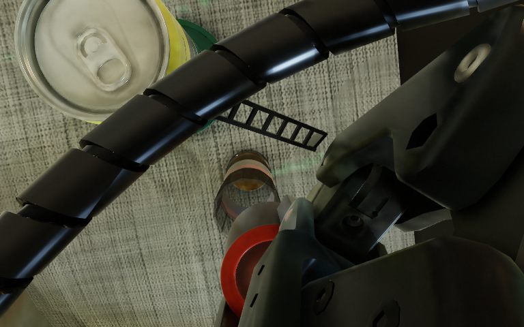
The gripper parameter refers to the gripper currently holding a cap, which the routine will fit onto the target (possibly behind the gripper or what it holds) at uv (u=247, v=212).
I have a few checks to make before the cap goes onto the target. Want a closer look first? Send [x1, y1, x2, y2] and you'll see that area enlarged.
[170, 100, 380, 310]
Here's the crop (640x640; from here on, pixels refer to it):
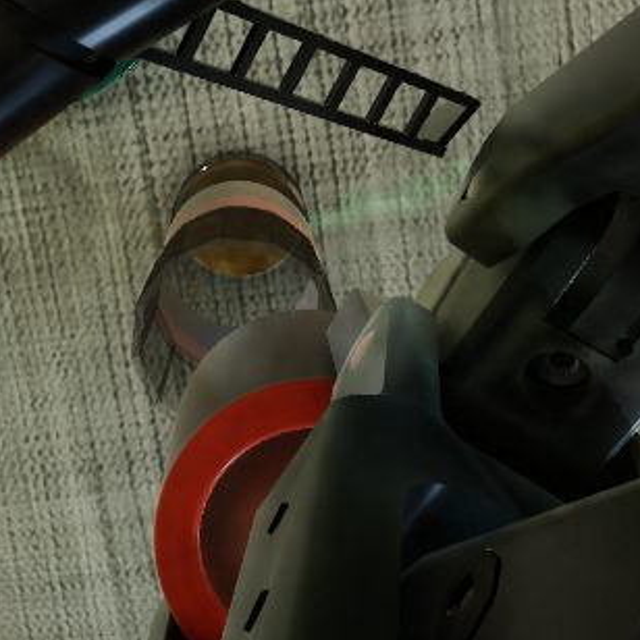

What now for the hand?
Tilt the cap's back end 4° further from the camera, pivoting on its leading end. Move the cap 10.0 mm to the left and 11.7 mm nearer to the camera. Then push it straight on.

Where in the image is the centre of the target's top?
[236, 341]

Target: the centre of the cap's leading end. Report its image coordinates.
[308, 439]

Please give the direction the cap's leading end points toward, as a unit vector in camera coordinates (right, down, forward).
[0.00, -0.07, 1.00]

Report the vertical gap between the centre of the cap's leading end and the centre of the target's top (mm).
12.6 mm

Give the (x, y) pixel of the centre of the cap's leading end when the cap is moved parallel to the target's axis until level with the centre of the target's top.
[304, 410]
